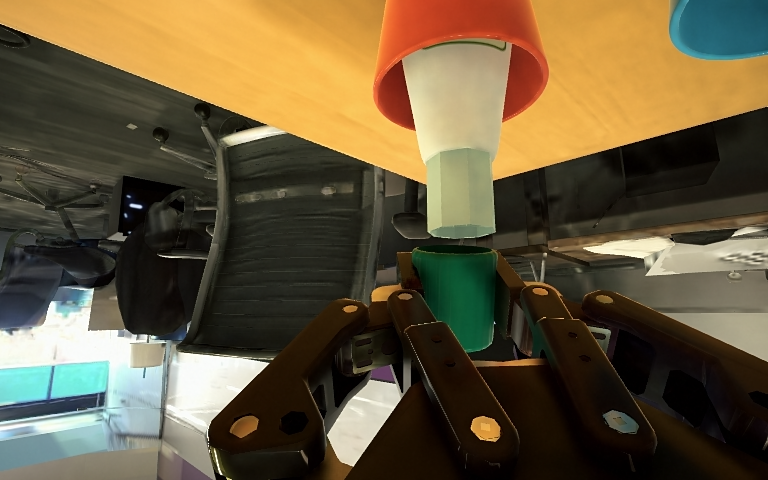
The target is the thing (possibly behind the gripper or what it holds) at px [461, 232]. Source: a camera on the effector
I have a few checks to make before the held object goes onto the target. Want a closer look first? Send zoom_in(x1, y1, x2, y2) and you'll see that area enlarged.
zoom_in(380, 190, 550, 360)
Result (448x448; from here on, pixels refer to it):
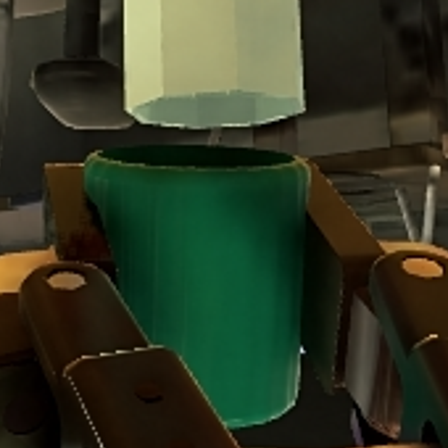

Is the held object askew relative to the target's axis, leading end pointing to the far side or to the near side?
near side

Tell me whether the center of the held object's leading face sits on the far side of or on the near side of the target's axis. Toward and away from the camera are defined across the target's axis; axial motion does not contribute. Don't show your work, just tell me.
near side

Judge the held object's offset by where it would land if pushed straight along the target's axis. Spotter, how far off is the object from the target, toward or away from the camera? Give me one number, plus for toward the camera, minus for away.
+6.0 mm

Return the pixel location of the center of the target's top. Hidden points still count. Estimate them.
[215, 111]

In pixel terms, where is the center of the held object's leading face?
[194, 155]

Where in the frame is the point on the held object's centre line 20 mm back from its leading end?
[192, 280]

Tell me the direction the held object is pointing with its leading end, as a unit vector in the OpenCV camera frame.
[0.00, -1.00, -0.10]

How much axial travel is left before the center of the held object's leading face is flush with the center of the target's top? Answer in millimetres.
8.1 mm

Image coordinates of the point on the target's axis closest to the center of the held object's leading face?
[217, 160]

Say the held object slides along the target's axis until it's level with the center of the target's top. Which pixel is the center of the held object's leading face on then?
[192, 104]
